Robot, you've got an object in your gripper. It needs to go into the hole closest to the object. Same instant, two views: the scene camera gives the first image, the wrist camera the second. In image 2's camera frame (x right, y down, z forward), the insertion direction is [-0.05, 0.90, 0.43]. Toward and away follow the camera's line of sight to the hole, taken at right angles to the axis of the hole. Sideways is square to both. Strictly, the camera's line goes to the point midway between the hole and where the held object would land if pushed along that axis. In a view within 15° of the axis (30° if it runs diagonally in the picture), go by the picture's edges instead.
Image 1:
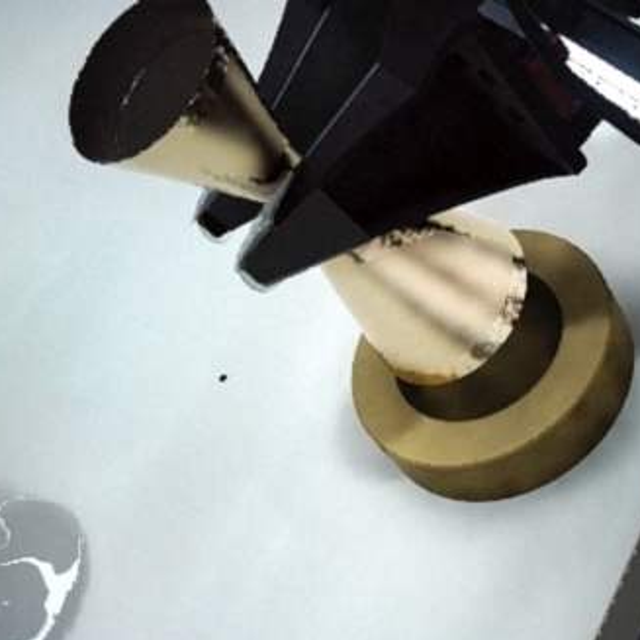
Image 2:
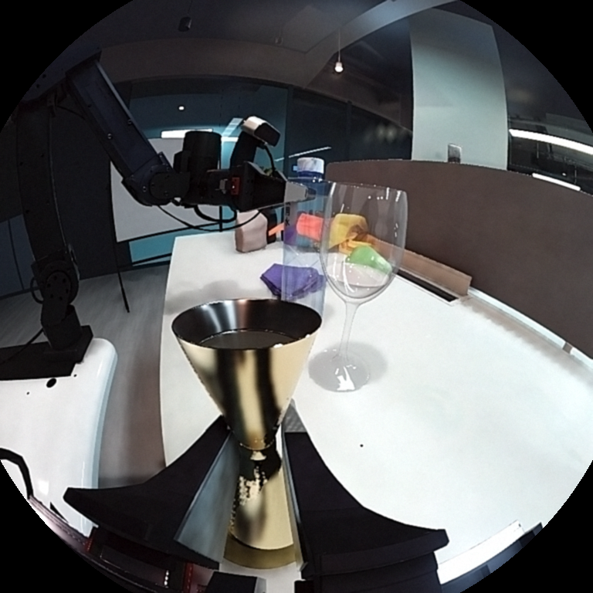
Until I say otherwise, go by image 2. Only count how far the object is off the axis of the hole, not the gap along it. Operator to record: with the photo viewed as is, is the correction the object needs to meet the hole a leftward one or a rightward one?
Leftward

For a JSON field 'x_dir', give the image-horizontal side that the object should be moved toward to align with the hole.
left

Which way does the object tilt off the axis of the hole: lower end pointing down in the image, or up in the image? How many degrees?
Down, 12.4 deg

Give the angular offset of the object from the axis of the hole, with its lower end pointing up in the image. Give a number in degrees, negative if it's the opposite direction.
-12.4
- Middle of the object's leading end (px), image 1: [446, 298]
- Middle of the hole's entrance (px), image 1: [476, 342]
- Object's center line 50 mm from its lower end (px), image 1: [341, 221]
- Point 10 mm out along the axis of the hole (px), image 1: [462, 323]
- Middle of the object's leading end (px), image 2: [268, 511]
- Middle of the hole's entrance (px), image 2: [259, 513]
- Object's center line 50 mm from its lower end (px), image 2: [261, 469]
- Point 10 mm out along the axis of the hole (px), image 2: [258, 510]
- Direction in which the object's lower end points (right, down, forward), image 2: [-0.02, 0.97, 0.23]
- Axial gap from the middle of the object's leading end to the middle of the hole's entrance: 15 mm
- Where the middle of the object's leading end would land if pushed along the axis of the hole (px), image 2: [269, 515]
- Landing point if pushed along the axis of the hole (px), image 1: [467, 328]

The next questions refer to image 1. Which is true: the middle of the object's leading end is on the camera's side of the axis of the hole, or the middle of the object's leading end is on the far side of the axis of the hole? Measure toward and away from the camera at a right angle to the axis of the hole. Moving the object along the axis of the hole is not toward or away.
Far side

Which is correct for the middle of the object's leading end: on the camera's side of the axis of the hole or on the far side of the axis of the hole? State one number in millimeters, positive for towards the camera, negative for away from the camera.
-6
